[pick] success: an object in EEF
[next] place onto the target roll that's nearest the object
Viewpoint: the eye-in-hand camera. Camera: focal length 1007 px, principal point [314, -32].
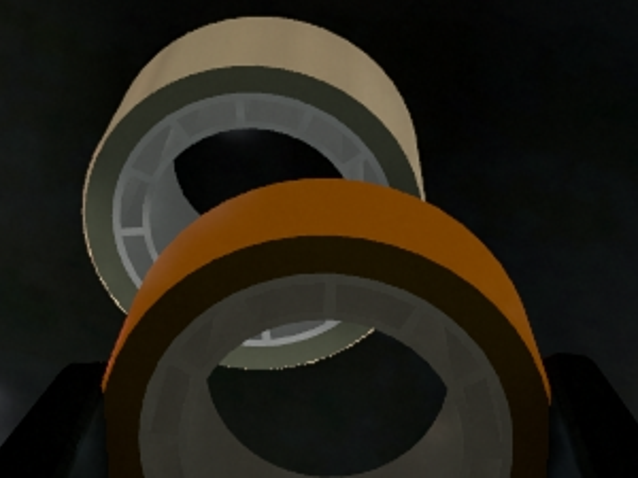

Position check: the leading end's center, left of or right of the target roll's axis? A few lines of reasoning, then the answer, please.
Leading end at [327, 369], target roll at [253, 224]
Gap along the axis ≈ 19.6 mm
Pushed straight on, it lands at [330, 265]
Its miss has a component of 80.6 px right
Scale that way ≈ 8.2 px/mm
Offset = 80.6 / 8.2 = 9.8 mm
=> right
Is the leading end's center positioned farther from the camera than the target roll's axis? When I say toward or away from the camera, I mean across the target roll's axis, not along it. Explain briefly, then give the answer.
Leading end at [327, 369], target roll at [253, 224]
Gap along the axis ≈ 19.6 mm
Pushed straight on, it lands at [330, 265]
Its miss has a component of 32.9 px farther from the camera
Scale that way ≈ 7.27 px/mm
Offset = 32.9 / 7.27 = 4.5 mm
=> yes
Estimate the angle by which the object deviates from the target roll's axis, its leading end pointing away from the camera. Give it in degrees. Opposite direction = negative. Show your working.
If it were straight, the object would be seen about 37° from end-on
It's seen about 33° from end-on
Its back end leans 37 - 33 = 4° closer to the camera, so its leading end points farther from the camera
=> 4
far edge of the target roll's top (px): [240, 372]
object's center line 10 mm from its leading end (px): [325, 430]
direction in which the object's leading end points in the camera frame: [0.03, -0.19, 0.98]
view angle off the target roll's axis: 30°
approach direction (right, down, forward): [0.03, -0.27, 0.96]
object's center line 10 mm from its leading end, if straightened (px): [325, 438]
